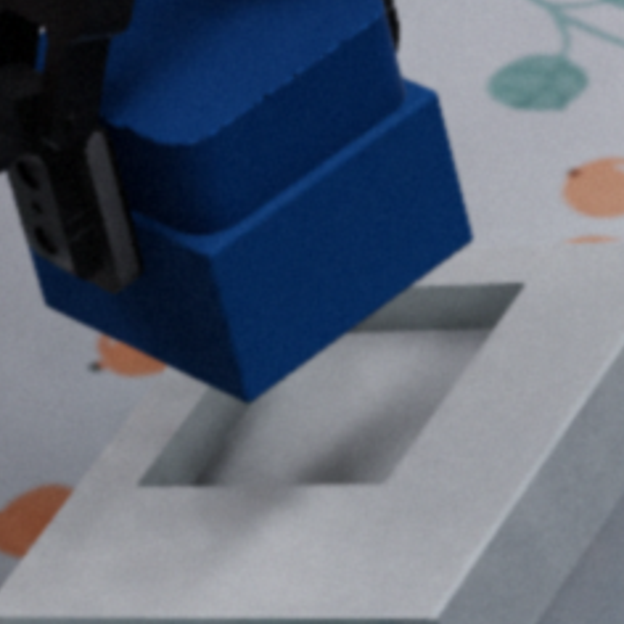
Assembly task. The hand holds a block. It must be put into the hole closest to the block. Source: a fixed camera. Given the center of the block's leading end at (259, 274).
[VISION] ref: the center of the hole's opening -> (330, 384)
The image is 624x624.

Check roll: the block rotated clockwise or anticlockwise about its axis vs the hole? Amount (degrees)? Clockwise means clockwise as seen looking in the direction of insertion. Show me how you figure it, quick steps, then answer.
Across its leading end, its midline runs from (144, 357) to (371, 194)
Matched to the hole, that would run from (181, 368) to (333, 183)
So it's rolled about 18° clockwise
=> 18 degrees clockwise
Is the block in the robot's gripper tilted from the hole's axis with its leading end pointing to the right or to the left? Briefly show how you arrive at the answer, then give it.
Leading end at (259, 274)
50 mm back along its center line: (203, 71)
If it were straight, that would be at (156, 76)
The difference has a component of 44.8 px to the right
At about 5.09 px/mm, that's 44.8 / 5.09 = 8.8 mm
Its tail end leans asin(8.8 / 50) = 10° that way, so its leading end points to the left
=> left
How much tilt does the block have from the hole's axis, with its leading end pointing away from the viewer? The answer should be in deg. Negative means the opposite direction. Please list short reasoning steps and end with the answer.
If it were straight, the block would be seen about 62° from end-on
It's seen about 56° from end-on
Its tail end leans 62 - 56 = 6° toward the viewer, so its leading end points away from the viewer
=> 6
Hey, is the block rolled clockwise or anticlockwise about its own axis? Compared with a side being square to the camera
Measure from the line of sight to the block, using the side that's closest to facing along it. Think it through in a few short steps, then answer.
Across its leading end, its midline runs from (144, 357) to (371, 194)
Square to the camera, that would run from (107, 315) to (411, 233)
So it's rolled about 34° anticlockwise
=> anticlockwise
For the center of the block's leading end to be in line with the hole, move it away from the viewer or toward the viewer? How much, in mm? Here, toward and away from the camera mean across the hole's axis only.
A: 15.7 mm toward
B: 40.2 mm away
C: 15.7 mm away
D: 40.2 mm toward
C
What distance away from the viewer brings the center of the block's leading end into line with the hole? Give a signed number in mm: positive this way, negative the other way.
15.7
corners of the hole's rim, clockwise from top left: (280, 291), (526, 282), (384, 484), (134, 487)
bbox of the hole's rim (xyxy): [134, 282, 526, 487]
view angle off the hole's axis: 60 degrees
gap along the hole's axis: 38.9 mm
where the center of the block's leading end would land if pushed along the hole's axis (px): (336, 424)
